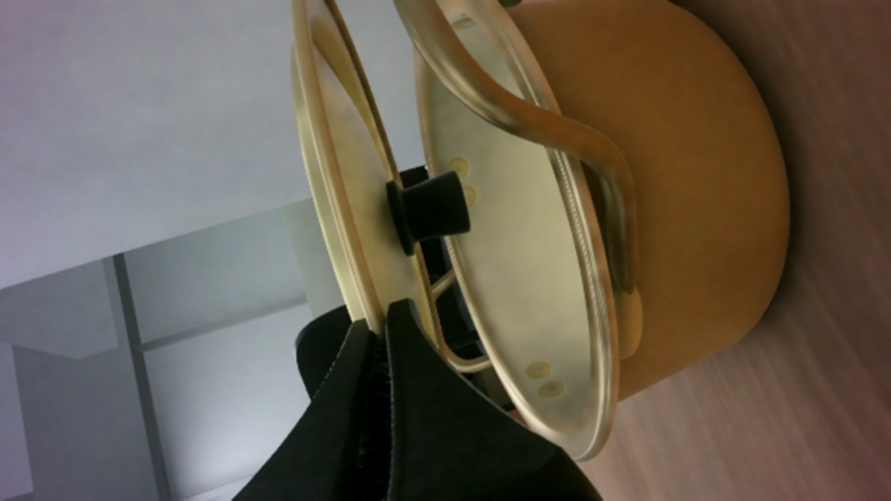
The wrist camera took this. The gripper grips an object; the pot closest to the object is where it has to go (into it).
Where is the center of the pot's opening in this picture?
(482, 228)
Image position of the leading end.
(466, 198)
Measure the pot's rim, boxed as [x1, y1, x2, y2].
[418, 5, 588, 438]
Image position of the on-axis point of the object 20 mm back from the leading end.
(412, 213)
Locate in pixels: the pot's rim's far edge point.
(445, 233)
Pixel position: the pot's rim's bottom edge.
(538, 426)
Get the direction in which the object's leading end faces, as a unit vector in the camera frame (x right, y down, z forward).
[0.96, -0.27, -0.03]
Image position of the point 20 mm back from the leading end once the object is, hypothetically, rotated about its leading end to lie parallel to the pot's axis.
(412, 213)
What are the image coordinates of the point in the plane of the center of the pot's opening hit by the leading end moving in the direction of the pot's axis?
(474, 196)
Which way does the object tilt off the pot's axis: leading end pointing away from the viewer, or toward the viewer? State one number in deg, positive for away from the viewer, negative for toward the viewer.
-11
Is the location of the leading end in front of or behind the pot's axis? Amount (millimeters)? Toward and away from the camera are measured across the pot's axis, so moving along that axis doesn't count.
In front, 1.2 mm
